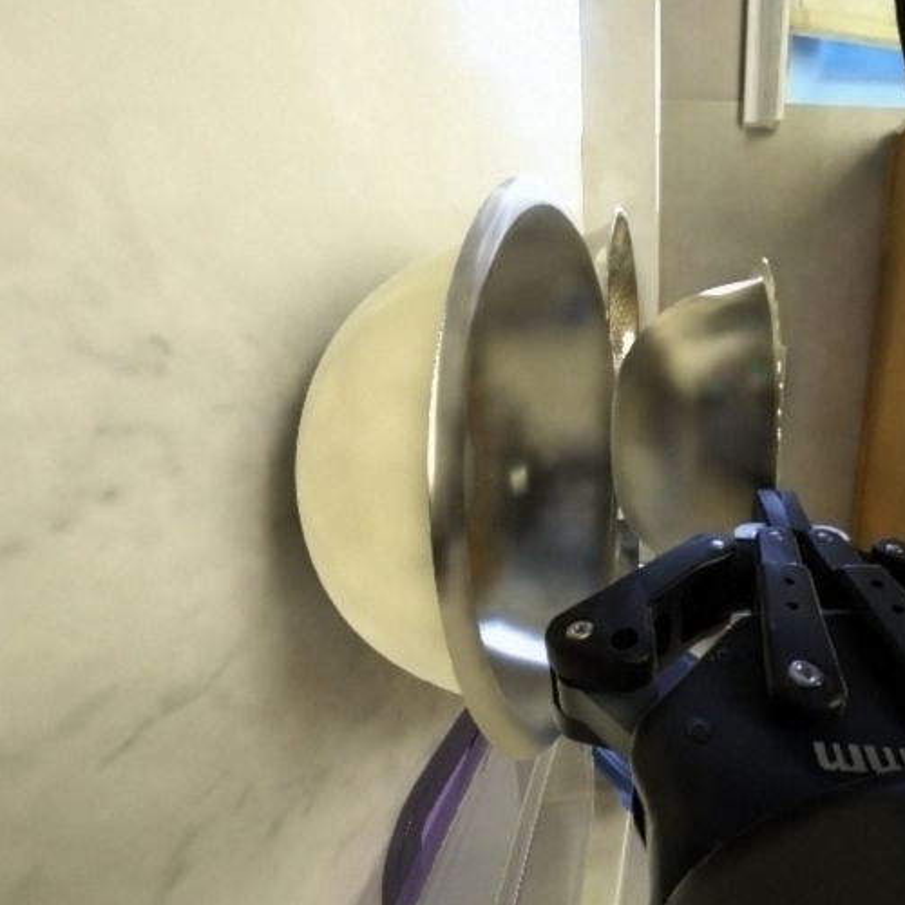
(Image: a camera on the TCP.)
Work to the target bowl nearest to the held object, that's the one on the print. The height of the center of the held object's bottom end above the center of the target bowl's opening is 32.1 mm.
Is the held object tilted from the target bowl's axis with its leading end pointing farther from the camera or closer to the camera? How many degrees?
1 deg farther
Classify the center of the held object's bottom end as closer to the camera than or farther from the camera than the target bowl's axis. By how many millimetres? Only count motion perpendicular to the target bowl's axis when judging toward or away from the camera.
Unclear from this view: probably between 2.0 mm farther and 17.0 mm farther. A closer look or another angle would help.
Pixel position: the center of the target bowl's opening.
(566, 474)
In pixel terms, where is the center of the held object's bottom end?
(623, 439)
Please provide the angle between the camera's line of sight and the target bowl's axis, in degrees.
74
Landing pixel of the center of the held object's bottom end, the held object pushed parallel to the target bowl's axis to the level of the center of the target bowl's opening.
(571, 438)
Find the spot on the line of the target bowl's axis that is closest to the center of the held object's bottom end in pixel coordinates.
(620, 475)
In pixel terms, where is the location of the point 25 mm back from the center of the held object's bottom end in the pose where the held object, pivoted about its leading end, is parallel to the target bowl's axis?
(664, 439)
